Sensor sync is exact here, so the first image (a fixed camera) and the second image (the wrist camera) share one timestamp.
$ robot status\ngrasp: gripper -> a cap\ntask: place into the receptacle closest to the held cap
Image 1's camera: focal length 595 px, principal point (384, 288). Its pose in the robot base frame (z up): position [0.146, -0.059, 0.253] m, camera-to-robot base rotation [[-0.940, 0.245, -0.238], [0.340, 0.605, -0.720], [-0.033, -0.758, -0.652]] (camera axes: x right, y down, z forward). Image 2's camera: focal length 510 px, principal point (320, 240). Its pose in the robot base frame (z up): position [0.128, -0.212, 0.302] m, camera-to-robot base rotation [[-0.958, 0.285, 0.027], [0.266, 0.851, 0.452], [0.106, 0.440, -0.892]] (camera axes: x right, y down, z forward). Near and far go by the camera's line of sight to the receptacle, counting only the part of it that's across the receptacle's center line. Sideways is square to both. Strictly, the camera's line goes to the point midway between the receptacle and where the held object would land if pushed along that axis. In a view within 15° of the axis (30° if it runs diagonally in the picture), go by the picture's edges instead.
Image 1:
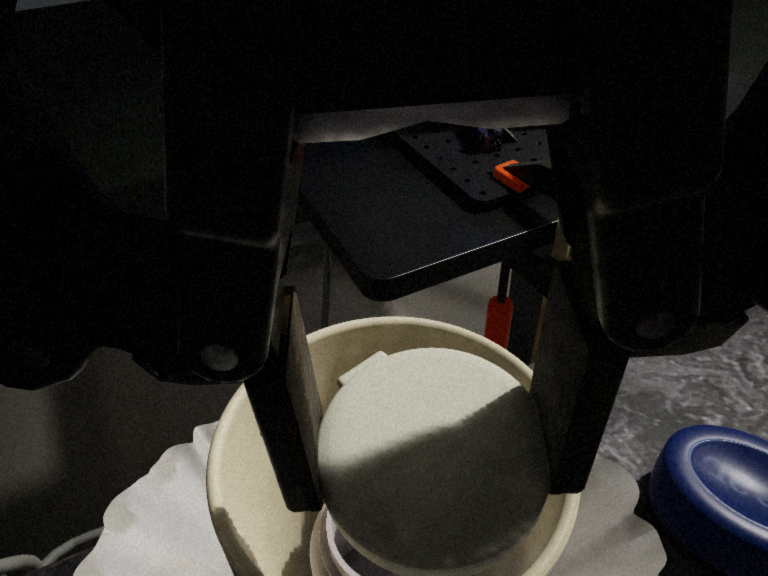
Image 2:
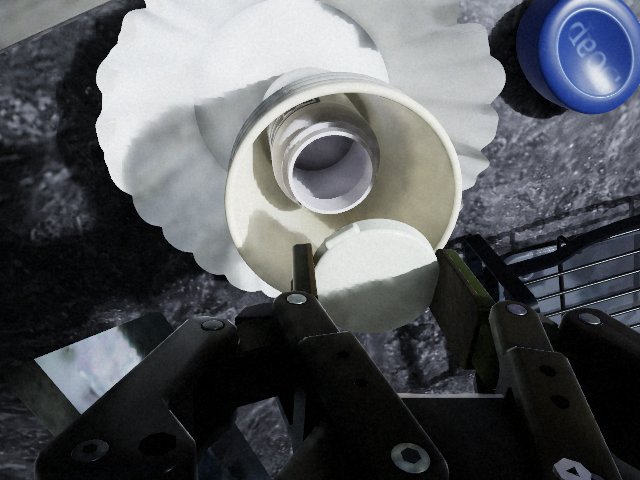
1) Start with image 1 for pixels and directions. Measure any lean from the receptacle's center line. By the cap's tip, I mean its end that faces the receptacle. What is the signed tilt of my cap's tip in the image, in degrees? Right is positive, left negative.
2°

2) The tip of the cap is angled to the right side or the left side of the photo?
It is angled to the right side.

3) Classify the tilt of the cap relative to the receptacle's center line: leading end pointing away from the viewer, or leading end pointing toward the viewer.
away

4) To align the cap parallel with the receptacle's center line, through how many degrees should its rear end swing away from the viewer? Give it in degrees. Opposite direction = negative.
7
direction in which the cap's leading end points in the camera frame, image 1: [0.07, 0.67, 0.74]
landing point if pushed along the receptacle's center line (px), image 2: (363, 248)
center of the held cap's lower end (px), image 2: (372, 272)
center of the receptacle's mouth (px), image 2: (346, 206)
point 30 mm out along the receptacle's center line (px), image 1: (388, 353)
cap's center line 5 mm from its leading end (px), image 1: (432, 448)
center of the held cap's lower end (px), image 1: (432, 460)

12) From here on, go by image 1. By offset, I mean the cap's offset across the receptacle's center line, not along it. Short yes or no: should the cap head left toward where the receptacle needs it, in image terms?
Yes
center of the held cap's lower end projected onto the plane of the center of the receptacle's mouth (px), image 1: (430, 508)
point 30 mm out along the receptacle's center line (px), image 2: (361, 243)
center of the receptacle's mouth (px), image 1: (392, 441)

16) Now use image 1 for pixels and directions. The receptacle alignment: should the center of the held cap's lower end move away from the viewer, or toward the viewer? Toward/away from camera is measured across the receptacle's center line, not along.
away

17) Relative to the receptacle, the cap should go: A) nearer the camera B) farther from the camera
B
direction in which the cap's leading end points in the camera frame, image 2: [-0.06, -0.55, 0.83]
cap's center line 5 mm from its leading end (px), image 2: (374, 281)
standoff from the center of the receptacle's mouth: 17.8 mm
